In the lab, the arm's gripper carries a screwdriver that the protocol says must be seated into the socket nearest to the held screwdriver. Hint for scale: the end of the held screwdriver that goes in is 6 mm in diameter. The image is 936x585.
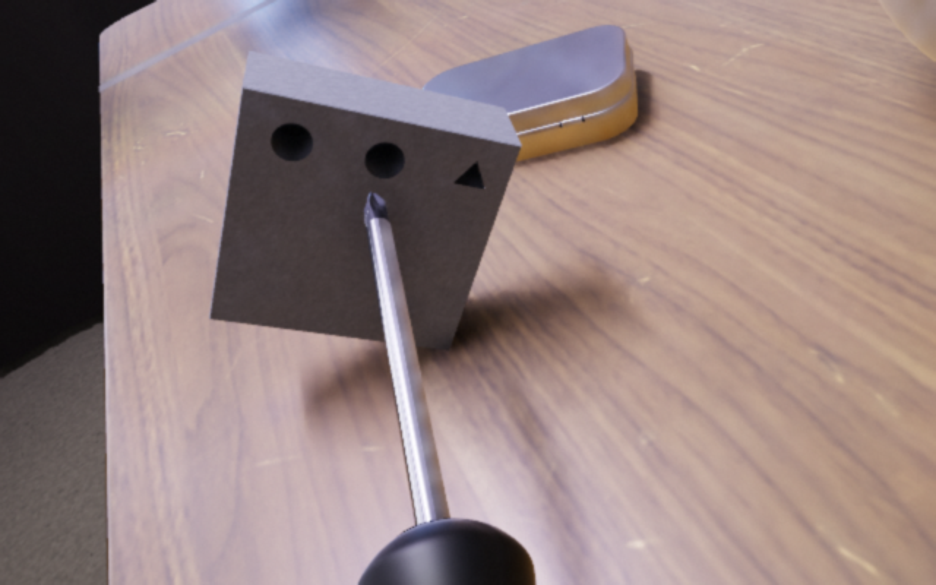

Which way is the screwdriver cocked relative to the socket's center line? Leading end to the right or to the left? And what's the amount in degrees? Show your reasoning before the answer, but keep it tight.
Leading end at (372, 194)
50 mm back along its center line: (396, 330)
If it were straight, that would be at (385, 313)
The difference has a component of 9.2 px to the right
At about 4.84 px/mm, that's 9.2 / 4.84 = 1.9 mm
Its rear end leans asin(1.9 / 50) = 2° that way, so its leading end points to the left
Answer: 2° left
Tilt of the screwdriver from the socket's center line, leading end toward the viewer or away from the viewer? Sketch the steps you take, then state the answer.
Leading end at (372, 194)
50 mm back along its center line: (396, 330)
If it were straight, that would be at (385, 313)
The difference has a component of 19.1 px away from the viewer
At about 3.78 px/mm, that's 19.1 / 3.78 = 5.1 mm
Its rear end leans asin(5.1 / 50) = 6° that way, so its leading end points toward the viewer
Answer: toward
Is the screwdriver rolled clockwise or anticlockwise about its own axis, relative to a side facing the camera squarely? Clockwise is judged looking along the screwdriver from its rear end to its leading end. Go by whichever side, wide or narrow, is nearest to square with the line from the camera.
clockwise
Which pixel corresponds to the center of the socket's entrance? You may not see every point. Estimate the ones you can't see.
(384, 160)
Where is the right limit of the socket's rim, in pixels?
(404, 158)
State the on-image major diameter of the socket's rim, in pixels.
40
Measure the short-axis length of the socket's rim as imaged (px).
36
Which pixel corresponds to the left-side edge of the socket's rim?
(364, 163)
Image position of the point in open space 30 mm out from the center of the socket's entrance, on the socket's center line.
(392, 216)
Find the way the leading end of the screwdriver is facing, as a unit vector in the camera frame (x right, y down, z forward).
[-0.19, -0.66, 0.73]
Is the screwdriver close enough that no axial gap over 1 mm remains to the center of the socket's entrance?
no
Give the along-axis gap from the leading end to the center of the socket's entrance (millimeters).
18.2
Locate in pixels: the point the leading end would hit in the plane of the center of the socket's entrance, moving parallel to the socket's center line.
(368, 162)
